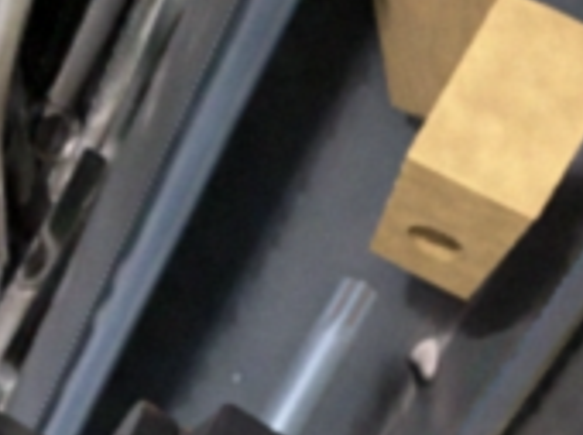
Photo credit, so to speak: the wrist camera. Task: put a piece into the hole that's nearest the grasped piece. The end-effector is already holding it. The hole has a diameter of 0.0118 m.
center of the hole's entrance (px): (436,243)
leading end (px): (360,287)
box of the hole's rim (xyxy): [407, 225, 466, 262]
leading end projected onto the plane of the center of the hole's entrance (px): (399,221)

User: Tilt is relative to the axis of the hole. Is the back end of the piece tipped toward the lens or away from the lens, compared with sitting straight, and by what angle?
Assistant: Toward the lens, 5°
